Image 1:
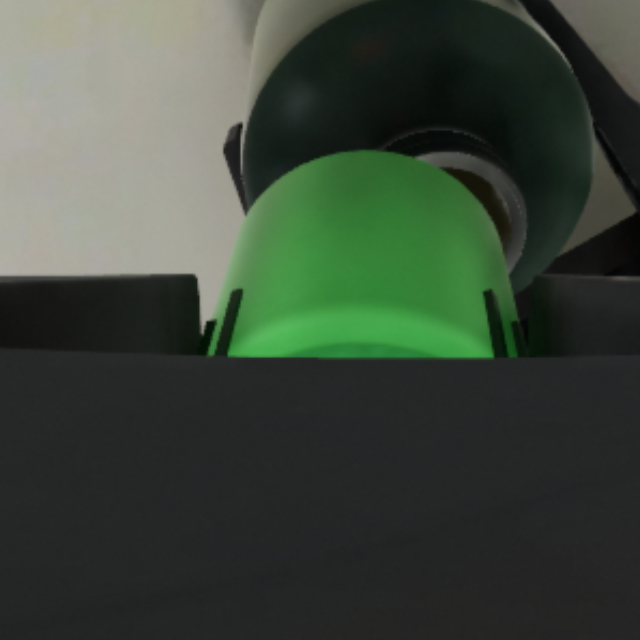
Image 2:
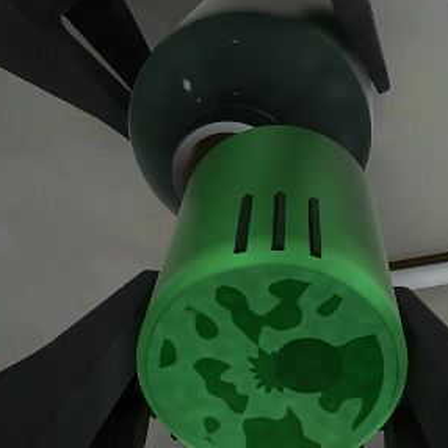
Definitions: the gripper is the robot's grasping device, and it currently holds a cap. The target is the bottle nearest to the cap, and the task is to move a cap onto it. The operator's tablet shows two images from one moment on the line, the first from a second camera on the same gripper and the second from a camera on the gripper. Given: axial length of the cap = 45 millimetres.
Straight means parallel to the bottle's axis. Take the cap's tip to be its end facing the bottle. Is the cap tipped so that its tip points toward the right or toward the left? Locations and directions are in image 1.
Its tip points toward the right.
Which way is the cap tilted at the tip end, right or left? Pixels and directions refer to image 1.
Right
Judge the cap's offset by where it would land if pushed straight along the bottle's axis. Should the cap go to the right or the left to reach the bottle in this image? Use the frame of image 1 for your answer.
The right
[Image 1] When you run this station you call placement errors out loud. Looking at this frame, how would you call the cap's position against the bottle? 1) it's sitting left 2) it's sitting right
1
